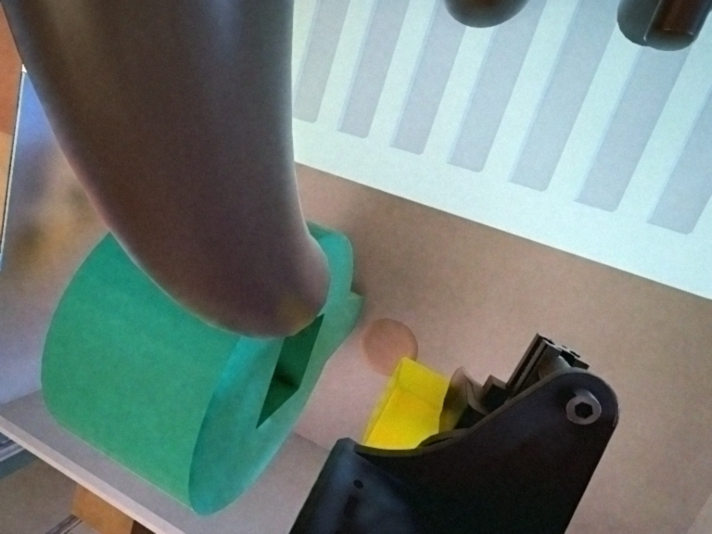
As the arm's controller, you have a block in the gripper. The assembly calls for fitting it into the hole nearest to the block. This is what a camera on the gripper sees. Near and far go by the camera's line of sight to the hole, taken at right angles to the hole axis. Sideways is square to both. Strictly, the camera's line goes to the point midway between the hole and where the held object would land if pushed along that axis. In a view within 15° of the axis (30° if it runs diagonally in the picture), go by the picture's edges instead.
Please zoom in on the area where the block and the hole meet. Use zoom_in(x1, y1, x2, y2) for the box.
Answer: zoom_in(160, 200, 460, 500)
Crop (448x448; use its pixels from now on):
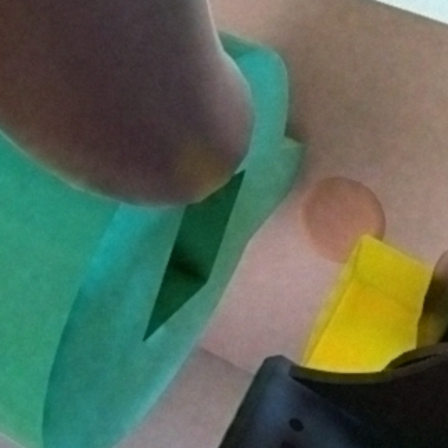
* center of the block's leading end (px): [330, 302]
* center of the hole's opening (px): [198, 248]
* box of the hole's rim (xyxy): [141, 168, 246, 344]
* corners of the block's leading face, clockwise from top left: [363, 231], [351, 276], [292, 386], [314, 323]
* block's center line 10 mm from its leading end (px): [369, 324]
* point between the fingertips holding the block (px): [441, 342]
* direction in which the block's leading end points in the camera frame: [-0.88, -0.45, 0.13]
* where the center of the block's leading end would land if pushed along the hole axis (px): [206, 242]
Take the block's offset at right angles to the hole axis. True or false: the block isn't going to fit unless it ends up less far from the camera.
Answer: True
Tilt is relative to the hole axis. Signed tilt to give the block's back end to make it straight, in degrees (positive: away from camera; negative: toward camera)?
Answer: -7.0°
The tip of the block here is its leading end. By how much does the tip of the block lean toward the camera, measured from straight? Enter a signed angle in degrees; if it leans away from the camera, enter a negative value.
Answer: 7.0°
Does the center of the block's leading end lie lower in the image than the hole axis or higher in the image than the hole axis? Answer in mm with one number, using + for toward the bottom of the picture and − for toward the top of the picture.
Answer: -1.9
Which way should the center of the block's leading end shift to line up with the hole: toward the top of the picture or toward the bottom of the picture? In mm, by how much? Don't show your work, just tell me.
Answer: down, 1.9 mm
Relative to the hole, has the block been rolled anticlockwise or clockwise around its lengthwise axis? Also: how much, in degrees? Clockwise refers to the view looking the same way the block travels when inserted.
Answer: clockwise, 1.6 degrees
